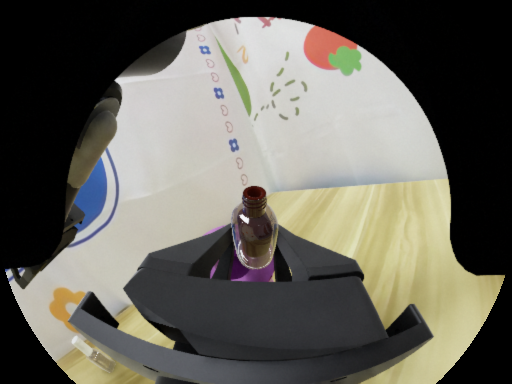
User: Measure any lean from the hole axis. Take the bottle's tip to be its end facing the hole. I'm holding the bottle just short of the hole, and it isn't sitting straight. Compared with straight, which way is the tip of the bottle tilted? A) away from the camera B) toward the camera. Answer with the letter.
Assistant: B
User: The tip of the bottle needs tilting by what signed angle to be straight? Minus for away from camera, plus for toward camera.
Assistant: -5°
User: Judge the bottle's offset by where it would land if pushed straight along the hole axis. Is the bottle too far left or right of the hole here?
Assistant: right
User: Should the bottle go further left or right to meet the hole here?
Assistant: left
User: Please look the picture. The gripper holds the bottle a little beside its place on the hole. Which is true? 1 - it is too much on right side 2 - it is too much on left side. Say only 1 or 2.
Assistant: 1
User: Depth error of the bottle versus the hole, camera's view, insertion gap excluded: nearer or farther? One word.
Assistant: nearer
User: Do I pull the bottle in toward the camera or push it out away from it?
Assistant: Push it out away from the camera, 2.7 mm.
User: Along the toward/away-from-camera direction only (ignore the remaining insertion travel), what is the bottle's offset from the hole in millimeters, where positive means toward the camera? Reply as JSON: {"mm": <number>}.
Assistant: {"mm": 2.7}
